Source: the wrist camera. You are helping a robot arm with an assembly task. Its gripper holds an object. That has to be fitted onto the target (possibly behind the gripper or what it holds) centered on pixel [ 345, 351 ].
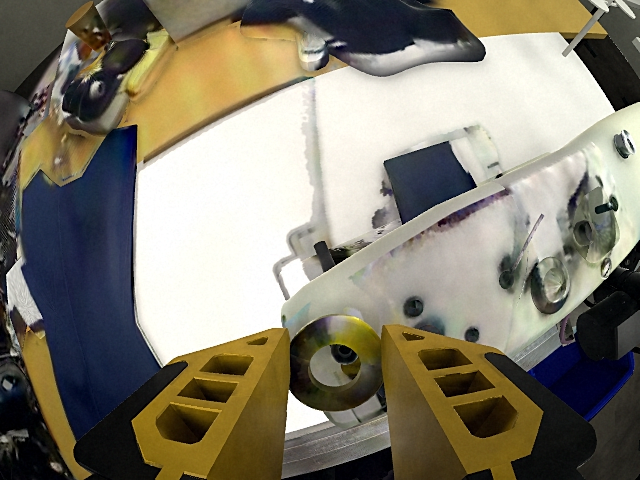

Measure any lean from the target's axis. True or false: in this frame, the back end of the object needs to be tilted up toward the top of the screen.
True
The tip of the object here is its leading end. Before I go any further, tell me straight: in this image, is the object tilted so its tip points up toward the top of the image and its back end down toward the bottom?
Yes
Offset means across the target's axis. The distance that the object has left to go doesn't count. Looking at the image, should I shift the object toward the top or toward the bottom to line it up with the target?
Shift it toward the top of the image.
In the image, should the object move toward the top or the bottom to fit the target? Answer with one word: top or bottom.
top
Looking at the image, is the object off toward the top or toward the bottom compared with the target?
It's off toward the bottom of the image.
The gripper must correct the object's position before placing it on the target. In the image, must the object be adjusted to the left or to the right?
To the right
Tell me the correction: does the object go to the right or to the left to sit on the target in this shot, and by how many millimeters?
To the right, 4.2 millimeters
